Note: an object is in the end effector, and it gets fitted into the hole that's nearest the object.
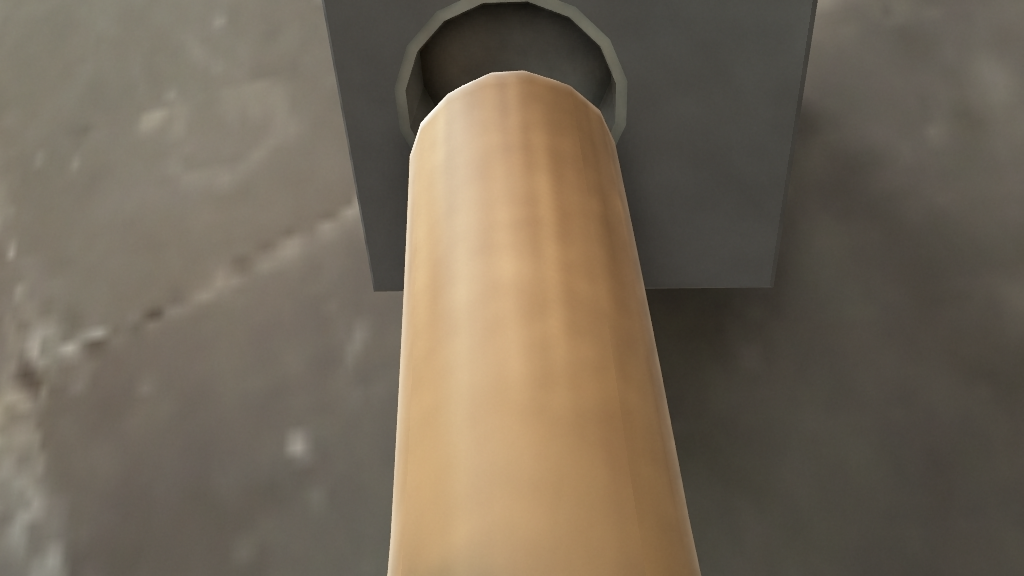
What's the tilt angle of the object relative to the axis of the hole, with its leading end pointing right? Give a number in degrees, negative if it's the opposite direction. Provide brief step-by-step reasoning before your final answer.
Leading end at (510, 140)
50 mm back along its center line: (543, 408)
If it were straight, that would be at (483, 381)
The difference has a component of 64.1 px right
At about 10.24 px/mm, that's 64.1 / 10.24 = 6.3 mm
Its rear end leans asin(6.3 / 50) = 7° that way, so its leading end points left
So: -7

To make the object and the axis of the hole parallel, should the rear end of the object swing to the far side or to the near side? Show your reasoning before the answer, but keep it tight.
Leading end at (510, 140)
50 mm back along its center line: (543, 408)
If it were straight, that would be at (483, 381)
The difference has a component of 23.7 px to the far side
At about 7.48 px/mm, that's 23.7 / 7.48 = 3.2 mm
Its rear end leans asin(3.2 / 50) = 4° that way, so its leading end points to the near side
So: Near side

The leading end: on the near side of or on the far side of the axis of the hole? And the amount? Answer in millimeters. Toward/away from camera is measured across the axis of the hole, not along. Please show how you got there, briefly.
Leading end at (510, 140), hole at (510, 106)
Gap along the axis ≈ 11.6 mm
Pushed straight in, it lands at (514, 105)
Its miss has a component of 1.1 px to the near side
Scale that way ≈ 6.08 px/mm
Offset = 1.1 / 6.08 = 0.2 mm
So: Near side, 0.2 mm
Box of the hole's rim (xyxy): [405, 1, 615, 196]
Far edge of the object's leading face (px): (501, 207)
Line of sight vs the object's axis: 32°
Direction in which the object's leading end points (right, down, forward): [-0.07, -0.66, 0.75]
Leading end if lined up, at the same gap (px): (506, 141)
